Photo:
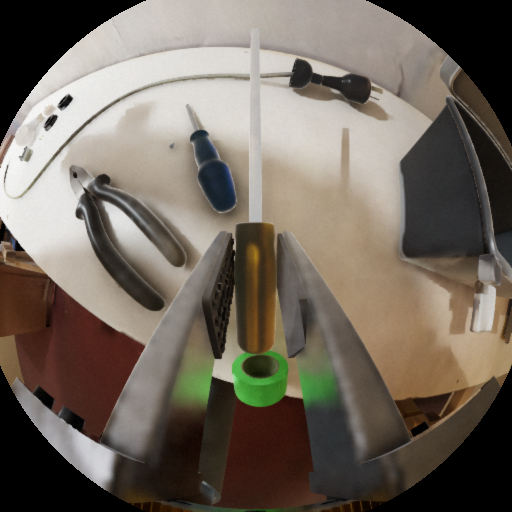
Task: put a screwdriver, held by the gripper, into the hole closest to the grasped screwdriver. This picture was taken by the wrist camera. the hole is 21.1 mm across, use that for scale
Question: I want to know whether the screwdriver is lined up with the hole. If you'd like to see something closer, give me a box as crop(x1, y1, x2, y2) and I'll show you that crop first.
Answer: crop(150, 220, 400, 470)
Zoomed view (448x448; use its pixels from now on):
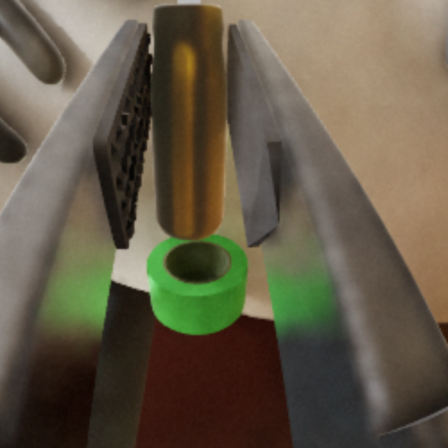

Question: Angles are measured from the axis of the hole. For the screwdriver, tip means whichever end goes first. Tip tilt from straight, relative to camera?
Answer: 2° toward the camera.

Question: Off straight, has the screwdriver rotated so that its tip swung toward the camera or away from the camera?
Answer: Toward the camera

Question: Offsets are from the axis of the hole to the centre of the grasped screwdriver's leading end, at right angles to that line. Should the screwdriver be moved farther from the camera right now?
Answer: Yes

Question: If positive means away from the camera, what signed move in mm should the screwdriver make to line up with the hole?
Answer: +3.0 mm

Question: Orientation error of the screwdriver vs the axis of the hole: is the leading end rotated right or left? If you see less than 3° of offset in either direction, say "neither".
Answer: neither

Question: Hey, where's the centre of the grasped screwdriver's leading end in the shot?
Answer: (189, 227)

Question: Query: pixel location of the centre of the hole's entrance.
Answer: (197, 261)

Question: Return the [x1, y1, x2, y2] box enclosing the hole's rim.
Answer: [165, 242, 228, 282]

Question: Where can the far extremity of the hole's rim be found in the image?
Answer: (196, 242)

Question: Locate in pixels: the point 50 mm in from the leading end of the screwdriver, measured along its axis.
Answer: (188, 63)

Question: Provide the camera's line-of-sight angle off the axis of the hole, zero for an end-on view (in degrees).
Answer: 48°

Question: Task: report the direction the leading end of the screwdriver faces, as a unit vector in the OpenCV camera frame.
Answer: [0.01, 0.99, 0.13]

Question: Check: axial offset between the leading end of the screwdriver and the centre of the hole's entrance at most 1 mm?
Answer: No

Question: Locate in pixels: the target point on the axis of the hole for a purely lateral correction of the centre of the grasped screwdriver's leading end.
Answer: (196, 222)

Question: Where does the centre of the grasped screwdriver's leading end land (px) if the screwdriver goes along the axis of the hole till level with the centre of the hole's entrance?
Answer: (191, 267)
